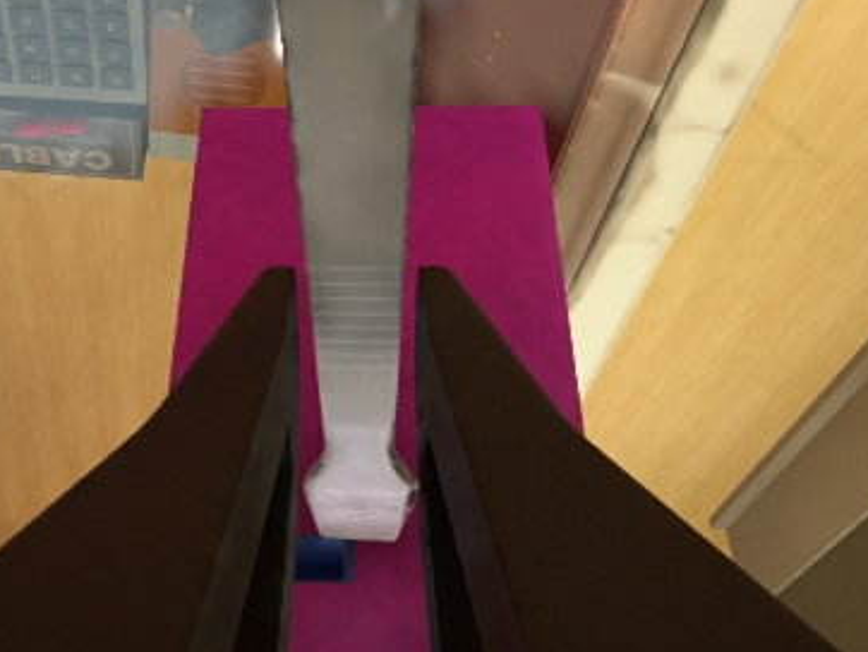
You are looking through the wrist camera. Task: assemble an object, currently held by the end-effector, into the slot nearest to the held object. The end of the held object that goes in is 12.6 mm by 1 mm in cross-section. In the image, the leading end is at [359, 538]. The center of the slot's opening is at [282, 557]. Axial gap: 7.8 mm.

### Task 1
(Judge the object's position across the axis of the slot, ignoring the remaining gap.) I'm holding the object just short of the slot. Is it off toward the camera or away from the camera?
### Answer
It's off toward the camera.

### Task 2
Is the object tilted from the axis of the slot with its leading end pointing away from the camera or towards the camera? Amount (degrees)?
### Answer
1° towards

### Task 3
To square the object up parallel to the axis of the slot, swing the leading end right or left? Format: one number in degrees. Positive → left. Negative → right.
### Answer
0

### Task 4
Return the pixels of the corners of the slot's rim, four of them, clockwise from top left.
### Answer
[221, 536], [345, 537], [344, 579], [218, 578]

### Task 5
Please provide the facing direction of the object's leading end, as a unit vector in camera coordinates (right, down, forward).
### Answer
[0.04, 0.67, 0.74]

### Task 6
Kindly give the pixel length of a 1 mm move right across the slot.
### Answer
7.3

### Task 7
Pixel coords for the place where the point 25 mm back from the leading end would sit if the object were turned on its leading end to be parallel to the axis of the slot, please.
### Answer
[357, 458]

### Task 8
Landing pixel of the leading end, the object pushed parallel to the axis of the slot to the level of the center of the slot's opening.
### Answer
[360, 559]

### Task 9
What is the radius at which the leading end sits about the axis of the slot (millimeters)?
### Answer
10.7
